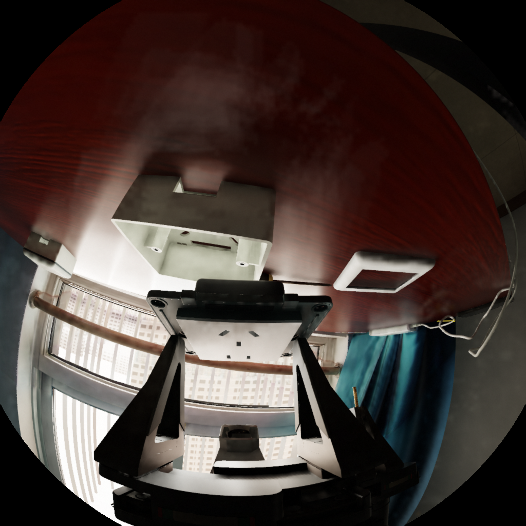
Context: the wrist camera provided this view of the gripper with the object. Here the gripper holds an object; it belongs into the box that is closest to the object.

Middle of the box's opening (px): (195, 263)
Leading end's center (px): (239, 303)
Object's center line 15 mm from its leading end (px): (239, 325)
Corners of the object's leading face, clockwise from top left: (197, 276), (283, 279), (269, 322), (208, 320)
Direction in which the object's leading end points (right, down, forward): [-0.04, -0.75, 0.66]
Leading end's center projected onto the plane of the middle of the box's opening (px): (244, 271)
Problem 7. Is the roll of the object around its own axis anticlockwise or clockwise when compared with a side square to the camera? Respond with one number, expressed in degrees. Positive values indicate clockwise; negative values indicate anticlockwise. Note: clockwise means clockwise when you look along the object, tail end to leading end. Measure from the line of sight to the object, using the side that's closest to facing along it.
0.1
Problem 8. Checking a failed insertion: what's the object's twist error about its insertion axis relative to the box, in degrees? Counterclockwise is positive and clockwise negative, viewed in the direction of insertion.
2.3°
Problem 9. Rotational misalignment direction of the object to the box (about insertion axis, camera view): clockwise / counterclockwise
counterclockwise
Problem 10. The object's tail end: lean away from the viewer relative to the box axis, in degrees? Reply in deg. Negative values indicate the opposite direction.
-19.6
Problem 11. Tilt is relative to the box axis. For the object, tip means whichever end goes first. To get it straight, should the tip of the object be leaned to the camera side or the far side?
Lean it 19.6° to the camera side.
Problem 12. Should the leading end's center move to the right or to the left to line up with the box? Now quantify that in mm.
32.8 mm left
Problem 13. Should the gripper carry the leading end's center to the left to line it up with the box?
Yes
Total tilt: 20.0°
